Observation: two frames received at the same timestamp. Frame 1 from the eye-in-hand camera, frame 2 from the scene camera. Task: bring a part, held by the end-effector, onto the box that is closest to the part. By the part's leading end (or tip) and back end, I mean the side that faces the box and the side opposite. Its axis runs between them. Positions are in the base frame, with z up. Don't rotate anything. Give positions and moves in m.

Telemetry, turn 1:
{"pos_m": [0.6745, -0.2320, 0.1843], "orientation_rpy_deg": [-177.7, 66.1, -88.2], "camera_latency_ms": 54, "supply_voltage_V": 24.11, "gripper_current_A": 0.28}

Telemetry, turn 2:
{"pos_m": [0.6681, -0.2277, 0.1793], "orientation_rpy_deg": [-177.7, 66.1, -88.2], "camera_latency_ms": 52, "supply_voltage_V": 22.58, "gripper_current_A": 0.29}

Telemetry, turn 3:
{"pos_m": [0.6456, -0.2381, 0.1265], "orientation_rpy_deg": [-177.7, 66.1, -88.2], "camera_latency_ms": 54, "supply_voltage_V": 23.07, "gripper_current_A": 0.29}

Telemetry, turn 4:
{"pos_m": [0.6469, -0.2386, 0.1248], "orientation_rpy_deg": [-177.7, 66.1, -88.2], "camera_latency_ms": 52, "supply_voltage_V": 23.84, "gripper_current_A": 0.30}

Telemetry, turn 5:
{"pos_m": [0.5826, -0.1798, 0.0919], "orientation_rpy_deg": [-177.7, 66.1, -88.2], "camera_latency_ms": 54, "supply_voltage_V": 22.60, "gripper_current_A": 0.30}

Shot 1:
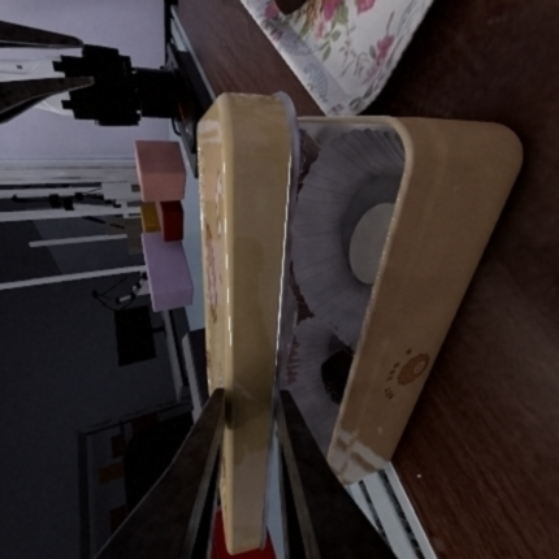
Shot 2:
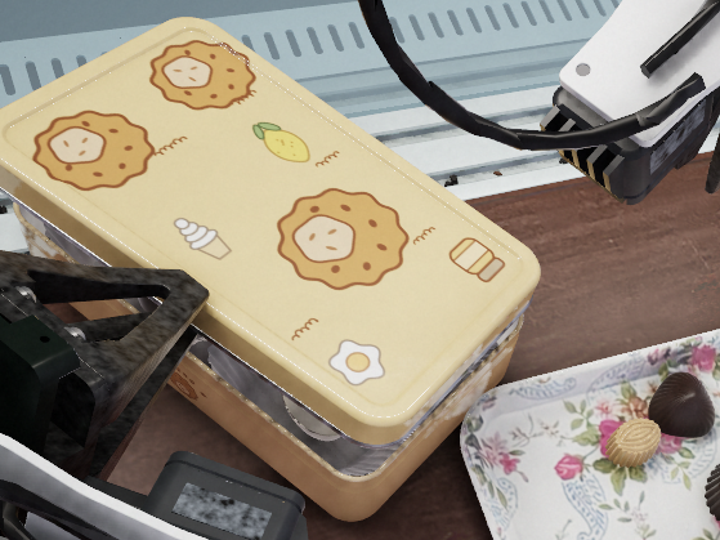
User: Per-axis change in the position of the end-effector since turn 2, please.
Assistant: [-0.0855, 0.0479, -0.0874]
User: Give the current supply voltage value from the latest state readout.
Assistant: 22.60 V
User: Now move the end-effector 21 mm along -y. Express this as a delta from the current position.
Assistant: [0.0000, -0.0210, 0.0000]
